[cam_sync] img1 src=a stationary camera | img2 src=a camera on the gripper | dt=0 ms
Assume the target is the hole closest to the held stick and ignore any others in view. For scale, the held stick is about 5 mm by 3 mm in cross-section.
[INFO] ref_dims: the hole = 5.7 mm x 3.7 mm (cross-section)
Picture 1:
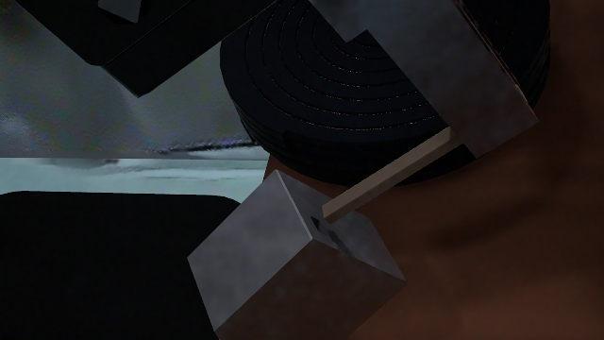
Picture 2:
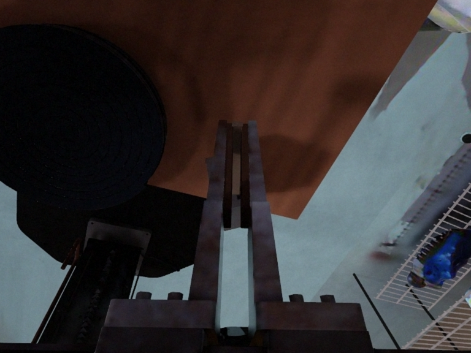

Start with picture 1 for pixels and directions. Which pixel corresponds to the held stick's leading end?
(326, 215)
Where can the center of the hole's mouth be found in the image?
(318, 225)
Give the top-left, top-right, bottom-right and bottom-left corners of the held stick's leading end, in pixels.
(321, 205), (328, 211), (331, 225), (324, 219)
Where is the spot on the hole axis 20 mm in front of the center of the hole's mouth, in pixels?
(375, 172)
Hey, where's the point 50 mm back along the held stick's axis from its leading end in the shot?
(497, 108)
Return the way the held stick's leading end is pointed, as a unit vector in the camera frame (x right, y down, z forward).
[-0.79, 0.51, 0.34]
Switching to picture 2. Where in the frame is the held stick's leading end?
(235, 192)
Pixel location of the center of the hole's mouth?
(241, 196)
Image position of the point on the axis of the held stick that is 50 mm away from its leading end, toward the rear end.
(237, 134)
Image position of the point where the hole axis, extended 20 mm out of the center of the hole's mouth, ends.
(237, 180)
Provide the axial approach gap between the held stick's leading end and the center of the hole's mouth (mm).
2.2 mm
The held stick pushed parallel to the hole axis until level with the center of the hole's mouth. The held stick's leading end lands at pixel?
(236, 193)
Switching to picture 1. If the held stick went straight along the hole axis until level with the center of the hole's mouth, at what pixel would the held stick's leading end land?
(320, 221)
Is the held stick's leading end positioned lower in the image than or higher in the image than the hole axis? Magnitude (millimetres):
higher, 0.6 mm
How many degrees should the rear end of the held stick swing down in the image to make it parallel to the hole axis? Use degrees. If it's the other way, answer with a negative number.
-10.9
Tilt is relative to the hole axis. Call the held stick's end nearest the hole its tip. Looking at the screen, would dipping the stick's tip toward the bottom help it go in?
Yes
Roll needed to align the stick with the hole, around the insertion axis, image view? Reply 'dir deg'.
ccw 12.8
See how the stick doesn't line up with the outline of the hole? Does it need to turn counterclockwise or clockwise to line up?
counterclockwise
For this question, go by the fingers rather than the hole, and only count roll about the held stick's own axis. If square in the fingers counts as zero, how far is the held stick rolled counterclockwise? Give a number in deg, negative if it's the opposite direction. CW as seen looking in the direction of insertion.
-1.0
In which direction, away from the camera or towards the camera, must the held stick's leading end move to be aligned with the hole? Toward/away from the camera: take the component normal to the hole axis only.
towards
